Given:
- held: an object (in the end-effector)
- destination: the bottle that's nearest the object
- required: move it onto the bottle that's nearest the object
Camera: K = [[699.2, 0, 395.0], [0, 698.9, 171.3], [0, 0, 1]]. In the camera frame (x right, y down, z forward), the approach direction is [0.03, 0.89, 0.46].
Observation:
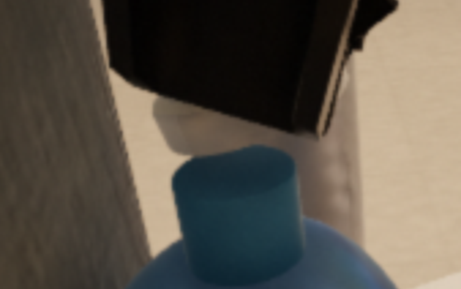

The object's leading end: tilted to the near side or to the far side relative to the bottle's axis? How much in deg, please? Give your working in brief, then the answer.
If it were straight, the object would be seen about 68° from end-on
It's seen about 73° from end-on
Its rear end leans 73 - 68 = 5° to the far side, so its leading end points to the near side
=> 5° to the near side
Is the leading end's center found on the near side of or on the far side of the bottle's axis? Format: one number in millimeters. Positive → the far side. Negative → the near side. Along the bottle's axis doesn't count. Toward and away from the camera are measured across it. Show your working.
Leading end at (259, 111), bottle at (234, 169)
Gap along the axis ≈ 3.7 mm
Pushed straight on, it lands at (263, 136)
Its miss has a component of 29.1 px to the far side
Scale that way ≈ 3.22 px/mm
Offset = 29.1 / 3.22 = 9.0 mm
=> +9.0
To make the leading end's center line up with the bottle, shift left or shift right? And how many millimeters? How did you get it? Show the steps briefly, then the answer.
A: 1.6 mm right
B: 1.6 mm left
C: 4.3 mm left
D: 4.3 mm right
Leading end at (259, 111), bottle at (234, 169)
Gap along the axis ≈ 3.7 mm
Pushed straight on, it lands at (263, 136)
Its miss has a component of 33.5 px right
Scale that way ≈ 7.79 px/mm
Offset = 33.5 / 7.79 = 4.3 mm
=> C
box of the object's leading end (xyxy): [169, 71, 349, 158]
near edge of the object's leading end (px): (264, 142)
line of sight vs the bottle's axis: 64°
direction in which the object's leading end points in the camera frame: [0.30, 0.86, 0.42]
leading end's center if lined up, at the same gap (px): (229, 142)
